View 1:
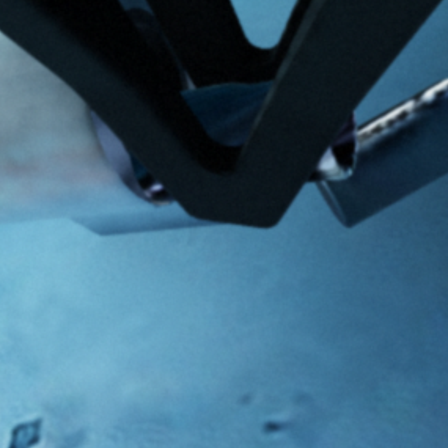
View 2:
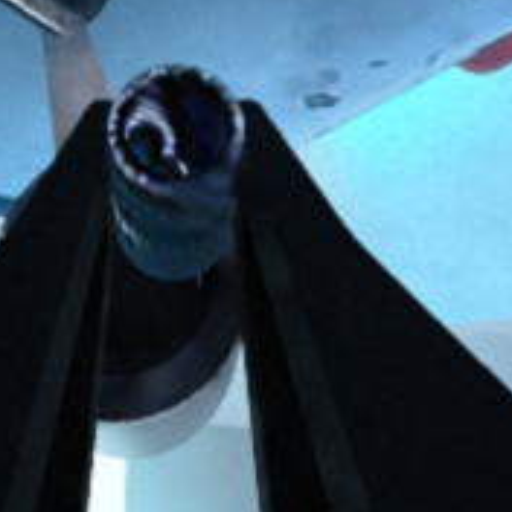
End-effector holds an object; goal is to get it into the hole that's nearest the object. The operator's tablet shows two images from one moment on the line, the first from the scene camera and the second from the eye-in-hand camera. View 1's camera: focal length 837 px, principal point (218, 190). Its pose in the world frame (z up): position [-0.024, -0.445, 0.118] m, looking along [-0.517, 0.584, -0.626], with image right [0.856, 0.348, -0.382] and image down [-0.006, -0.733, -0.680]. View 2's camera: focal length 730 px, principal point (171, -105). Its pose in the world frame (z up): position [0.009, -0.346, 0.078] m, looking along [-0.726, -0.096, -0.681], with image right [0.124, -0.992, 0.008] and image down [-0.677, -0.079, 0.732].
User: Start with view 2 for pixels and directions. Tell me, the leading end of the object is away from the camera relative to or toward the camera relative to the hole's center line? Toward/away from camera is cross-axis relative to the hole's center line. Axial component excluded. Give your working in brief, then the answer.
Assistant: View 2: leading end at (173, 217), hole at (122, 263)
View 1: leading end at (156, 149), hole at (151, 91)
Let g be the gap along the axis, d the offset away from view 2's camera, and s the offset to the right in view 2
s ≈ 8.3 mm
In view 2 it looks 4.4 mm out along the axis: 0.28 g + 0.95 d - 0.12 s = 4.4
In view 1 it looks -0.8 mm out along the axis: 0.87 g + 0.33 d - 0.36 s = -0.8
Solving: g = 0.4 mm, d = 5.6 mm
=> away
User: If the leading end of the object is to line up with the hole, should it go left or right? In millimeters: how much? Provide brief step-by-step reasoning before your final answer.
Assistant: Leading end at (173, 217), hole at (122, 263)
Gap along the axis ≈ 0.4 mm
Pushed straight in, it lands at (173, 218)
Its miss has a component of 55.3 px right
Scale that way ≈ 6.66 px/mm
Offset = 55.3 / 6.66 = 8.3 mm
=> left, 8.3 mm
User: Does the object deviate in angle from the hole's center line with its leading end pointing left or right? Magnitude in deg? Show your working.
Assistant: Leading end at (173, 217)
30 mm back along its center line: (175, 132)
If it were straight, that would be at (171, 130)
The difference has a component of 4.1 px right
At about 8.12 px/mm, that's 4.1 / 8.12 = 0.5 mm
Its back end leans asin(0.5 / 30) = 1° that way, so its leading end points left
=> left, 1°
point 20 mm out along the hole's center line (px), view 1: (259, 72)
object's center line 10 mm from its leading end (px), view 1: (209, 142)
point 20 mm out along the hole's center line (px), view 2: (113, 215)
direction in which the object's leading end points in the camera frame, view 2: [-0.01, 0.68, 0.74]
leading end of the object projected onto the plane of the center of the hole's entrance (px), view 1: (154, 150)
